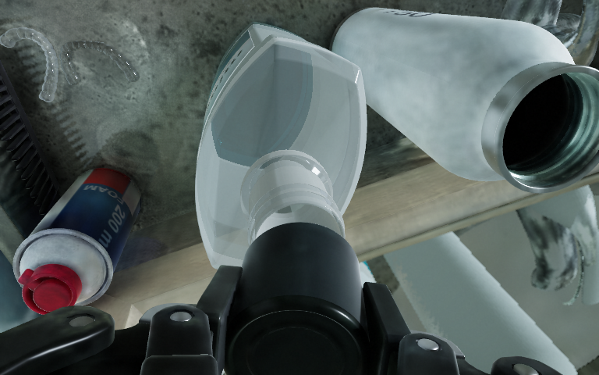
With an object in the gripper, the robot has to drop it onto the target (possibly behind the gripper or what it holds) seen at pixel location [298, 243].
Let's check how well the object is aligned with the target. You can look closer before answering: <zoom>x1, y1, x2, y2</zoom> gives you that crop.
<zoom>150, 105, 420, 375</zoom>
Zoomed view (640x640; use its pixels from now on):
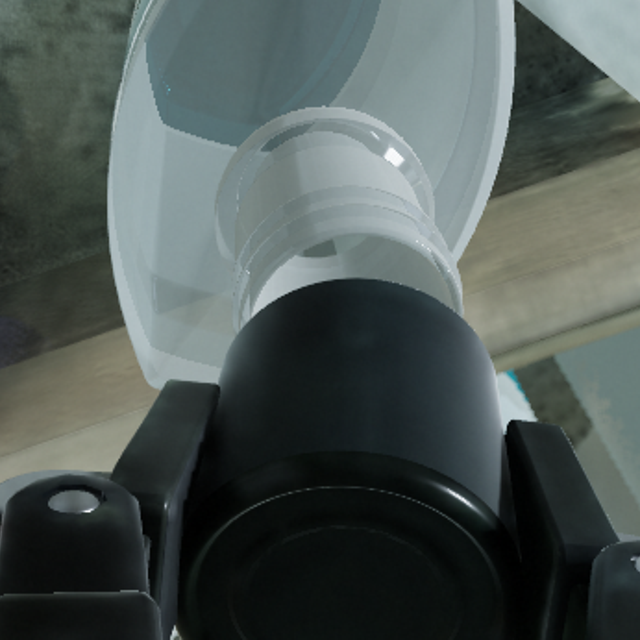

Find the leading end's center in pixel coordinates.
(357, 396)

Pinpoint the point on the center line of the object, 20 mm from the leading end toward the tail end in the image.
(352, 486)

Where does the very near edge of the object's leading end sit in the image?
(327, 276)

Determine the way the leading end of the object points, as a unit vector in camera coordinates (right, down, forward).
[0.04, -0.41, 0.91]

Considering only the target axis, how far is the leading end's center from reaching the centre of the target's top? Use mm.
6.4 mm

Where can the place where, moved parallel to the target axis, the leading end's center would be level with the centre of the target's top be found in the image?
(351, 372)

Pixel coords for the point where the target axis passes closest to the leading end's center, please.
(359, 352)

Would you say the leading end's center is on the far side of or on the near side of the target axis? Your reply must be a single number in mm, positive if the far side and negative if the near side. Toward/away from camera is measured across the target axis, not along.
+7.5

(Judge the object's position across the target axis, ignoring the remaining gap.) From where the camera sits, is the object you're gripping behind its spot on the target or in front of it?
Behind

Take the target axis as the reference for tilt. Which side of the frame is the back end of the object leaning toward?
Left

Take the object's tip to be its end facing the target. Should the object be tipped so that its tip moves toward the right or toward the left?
Its tip should move toward the left.

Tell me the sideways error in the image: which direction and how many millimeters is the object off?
Left, 1.9 mm

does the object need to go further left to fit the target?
no

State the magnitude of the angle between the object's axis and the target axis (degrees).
11°
